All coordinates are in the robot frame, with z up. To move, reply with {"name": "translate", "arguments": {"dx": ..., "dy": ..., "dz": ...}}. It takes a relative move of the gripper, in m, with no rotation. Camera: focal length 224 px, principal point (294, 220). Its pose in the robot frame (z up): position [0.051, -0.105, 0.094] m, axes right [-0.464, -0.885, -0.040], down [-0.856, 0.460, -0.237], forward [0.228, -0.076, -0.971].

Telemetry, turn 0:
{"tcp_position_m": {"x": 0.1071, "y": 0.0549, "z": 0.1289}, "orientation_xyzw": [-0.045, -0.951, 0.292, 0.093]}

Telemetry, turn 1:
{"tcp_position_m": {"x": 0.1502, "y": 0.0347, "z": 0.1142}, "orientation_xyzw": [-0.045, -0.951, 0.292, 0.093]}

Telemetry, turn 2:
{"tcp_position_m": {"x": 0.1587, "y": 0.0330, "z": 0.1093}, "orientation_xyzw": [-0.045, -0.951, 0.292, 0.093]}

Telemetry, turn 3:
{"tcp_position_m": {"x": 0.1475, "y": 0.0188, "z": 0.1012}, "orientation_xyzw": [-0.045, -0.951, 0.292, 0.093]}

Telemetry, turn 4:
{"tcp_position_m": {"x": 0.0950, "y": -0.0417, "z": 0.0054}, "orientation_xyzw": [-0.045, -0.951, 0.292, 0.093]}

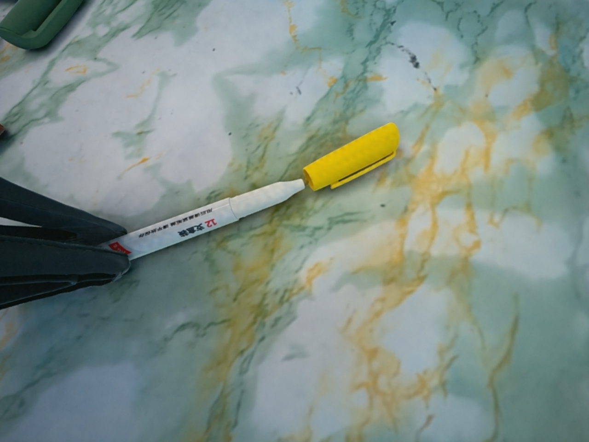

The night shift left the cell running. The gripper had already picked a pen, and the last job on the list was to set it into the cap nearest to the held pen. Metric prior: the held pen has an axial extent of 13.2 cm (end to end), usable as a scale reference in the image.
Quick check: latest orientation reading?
[-0.045, -0.951, 0.292, 0.093]

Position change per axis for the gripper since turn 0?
{"x": -0.0121, "y": -0.0966, "z": -0.1235}
